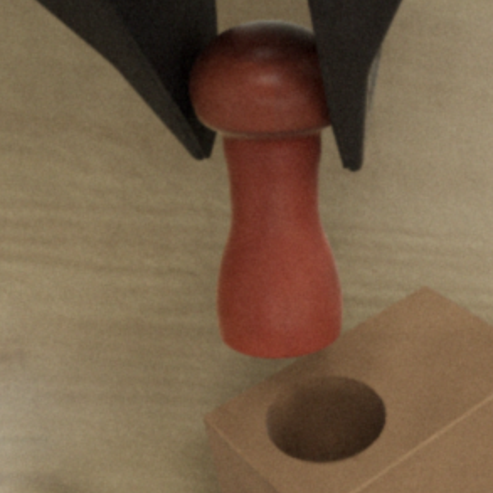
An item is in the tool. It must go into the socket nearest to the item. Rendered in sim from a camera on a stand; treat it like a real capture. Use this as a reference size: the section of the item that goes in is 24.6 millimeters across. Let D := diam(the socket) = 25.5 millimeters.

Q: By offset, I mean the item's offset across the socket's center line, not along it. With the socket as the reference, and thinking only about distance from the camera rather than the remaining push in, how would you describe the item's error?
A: Further from the camera than the target
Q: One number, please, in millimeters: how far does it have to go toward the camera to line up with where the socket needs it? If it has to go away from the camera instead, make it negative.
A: +3 mm
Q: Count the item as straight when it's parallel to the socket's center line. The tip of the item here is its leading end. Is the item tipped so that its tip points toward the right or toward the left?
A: Its tip points toward the left.
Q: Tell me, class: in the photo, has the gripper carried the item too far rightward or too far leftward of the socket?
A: It has carried it too far leftward.
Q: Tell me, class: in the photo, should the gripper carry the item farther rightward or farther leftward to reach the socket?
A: It should carry it farther rightward.
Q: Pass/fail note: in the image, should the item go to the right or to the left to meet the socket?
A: To the right
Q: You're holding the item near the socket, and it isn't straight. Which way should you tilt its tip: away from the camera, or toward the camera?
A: away
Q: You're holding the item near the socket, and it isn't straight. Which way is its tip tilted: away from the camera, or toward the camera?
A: toward
